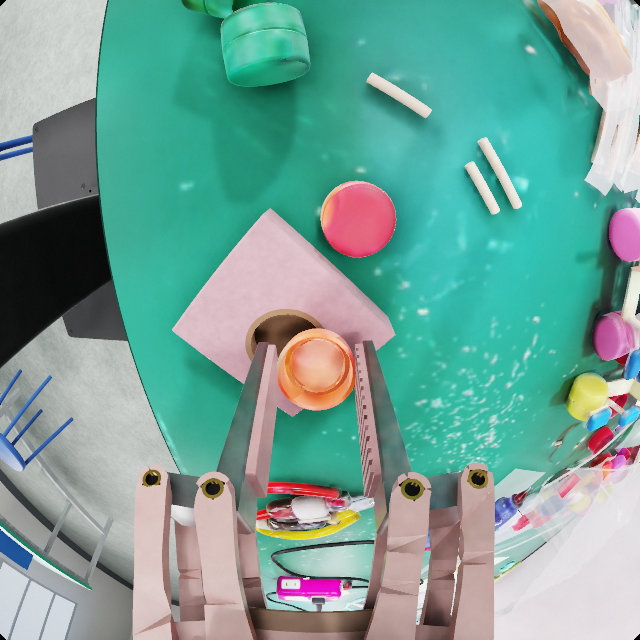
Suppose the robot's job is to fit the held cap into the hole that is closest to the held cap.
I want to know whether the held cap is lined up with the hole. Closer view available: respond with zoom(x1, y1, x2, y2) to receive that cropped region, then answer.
zoom(220, 220, 430, 430)
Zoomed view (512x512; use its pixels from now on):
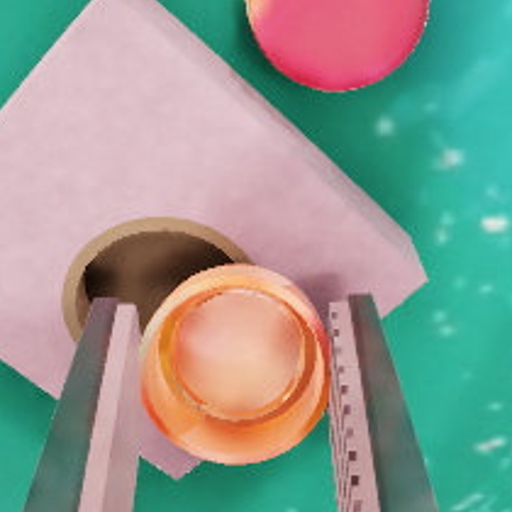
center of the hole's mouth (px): (163, 310)
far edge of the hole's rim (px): (159, 380)
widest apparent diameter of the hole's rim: 178 px
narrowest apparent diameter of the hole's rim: 149 px
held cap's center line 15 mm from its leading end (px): (237, 372)
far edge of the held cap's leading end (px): (228, 433)
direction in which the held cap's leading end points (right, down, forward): [0.00, -0.10, 1.00]
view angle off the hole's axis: 33°
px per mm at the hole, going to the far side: 4.4
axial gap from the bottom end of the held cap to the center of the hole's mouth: 7.1 mm

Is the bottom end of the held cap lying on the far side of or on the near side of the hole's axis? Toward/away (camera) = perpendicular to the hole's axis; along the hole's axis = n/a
far side

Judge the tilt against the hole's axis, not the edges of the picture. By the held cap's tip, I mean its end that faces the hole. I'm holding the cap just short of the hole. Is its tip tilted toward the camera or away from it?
Away from the camera.

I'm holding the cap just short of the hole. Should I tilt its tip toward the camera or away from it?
Toward the camera.

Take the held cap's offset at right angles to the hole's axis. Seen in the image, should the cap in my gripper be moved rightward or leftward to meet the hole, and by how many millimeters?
Leftward, 14.4 mm

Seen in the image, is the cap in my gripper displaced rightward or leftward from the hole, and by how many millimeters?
Rightward, 14.4 mm
